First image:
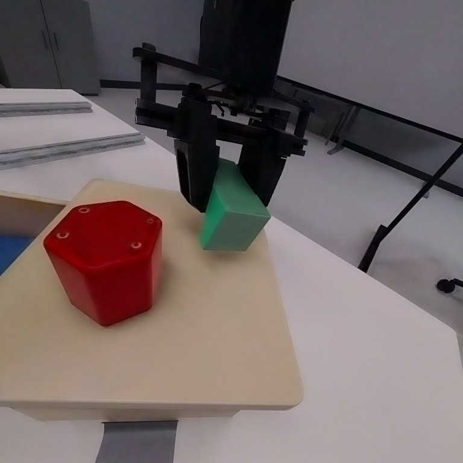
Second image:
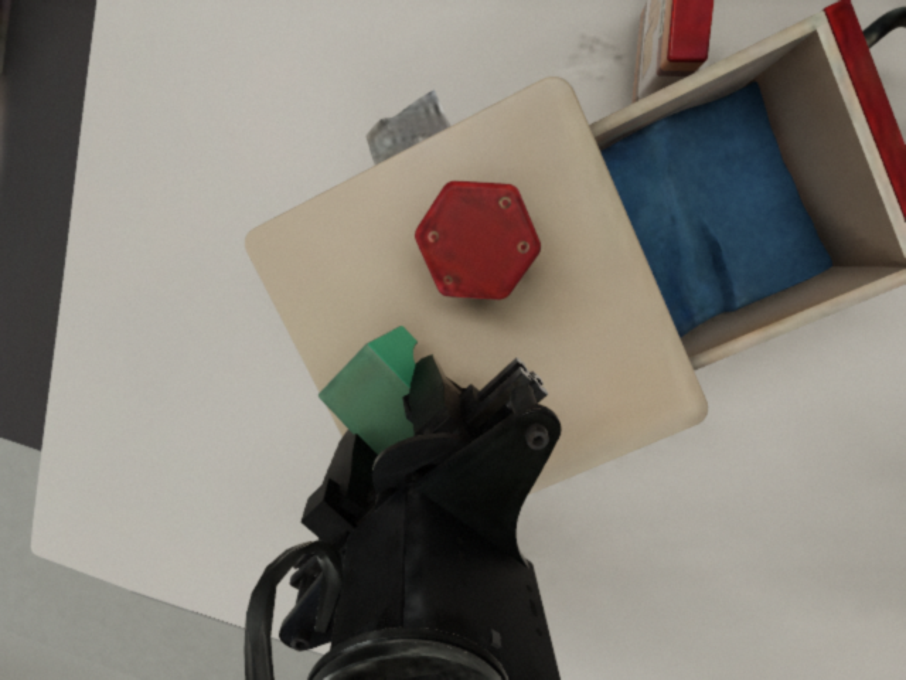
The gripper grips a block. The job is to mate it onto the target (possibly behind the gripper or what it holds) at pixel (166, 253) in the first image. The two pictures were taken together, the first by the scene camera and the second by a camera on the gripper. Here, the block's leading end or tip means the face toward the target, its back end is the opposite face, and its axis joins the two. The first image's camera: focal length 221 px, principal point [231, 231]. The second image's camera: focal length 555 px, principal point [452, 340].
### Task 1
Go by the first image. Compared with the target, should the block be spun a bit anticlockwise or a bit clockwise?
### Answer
clockwise

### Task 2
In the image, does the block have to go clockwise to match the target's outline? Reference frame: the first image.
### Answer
Yes.

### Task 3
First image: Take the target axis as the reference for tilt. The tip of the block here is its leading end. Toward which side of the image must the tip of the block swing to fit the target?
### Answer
Right

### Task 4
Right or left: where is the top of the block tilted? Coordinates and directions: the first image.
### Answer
right

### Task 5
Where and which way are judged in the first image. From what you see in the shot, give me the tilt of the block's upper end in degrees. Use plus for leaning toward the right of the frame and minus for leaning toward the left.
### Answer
13°

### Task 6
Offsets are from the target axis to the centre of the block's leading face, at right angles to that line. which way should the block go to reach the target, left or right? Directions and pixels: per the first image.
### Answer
left

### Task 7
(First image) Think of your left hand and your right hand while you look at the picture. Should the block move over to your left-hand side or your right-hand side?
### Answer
It should move over to the left-hand side.

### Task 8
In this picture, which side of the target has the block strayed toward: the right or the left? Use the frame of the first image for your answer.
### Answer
It has strayed toward the right.

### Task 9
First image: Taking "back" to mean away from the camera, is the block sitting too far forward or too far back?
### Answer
too far back

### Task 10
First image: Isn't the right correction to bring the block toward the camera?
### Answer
Yes

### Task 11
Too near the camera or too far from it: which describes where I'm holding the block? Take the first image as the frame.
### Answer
Too far from it.
